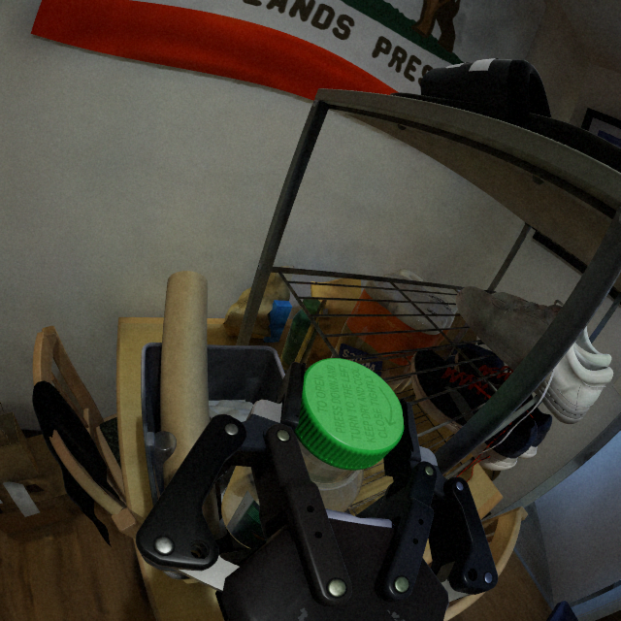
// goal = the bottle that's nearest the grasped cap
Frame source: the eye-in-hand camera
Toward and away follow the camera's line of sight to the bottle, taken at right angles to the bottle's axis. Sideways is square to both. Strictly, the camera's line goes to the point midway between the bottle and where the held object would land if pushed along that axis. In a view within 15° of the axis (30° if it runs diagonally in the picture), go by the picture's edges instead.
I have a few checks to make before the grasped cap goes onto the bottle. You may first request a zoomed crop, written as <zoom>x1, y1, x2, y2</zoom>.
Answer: <zoom>250, 310, 420, 480</zoom>
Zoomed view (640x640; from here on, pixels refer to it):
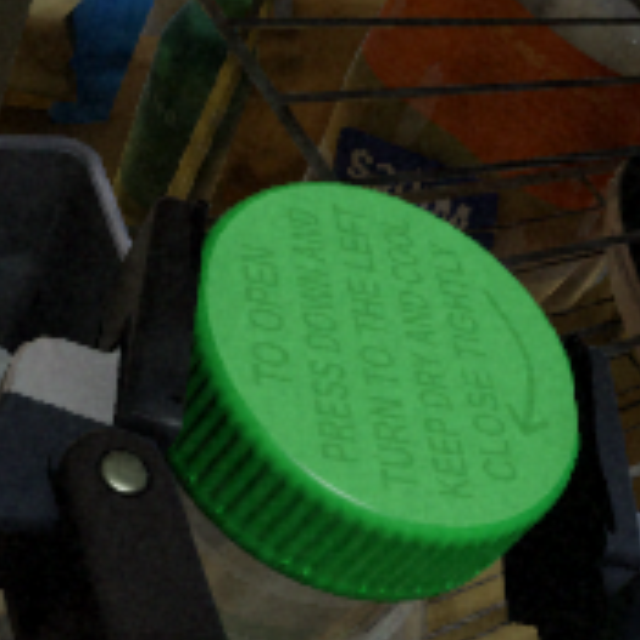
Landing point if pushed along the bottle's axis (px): (318, 443)
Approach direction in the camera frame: [-0.34, 0.79, 0.51]
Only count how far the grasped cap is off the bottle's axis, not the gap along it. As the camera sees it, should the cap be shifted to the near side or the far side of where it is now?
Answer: the near side
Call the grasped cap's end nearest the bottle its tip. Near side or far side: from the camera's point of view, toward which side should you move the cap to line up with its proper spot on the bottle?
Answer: Near side
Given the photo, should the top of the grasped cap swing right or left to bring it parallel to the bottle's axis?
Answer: Left
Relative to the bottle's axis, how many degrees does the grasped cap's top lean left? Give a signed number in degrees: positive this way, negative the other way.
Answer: -4
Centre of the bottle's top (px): (307, 449)
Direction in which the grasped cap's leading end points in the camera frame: [-0.40, 0.75, 0.52]
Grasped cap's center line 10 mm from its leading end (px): (377, 371)
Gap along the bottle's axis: 8.3 mm
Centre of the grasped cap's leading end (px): (342, 411)
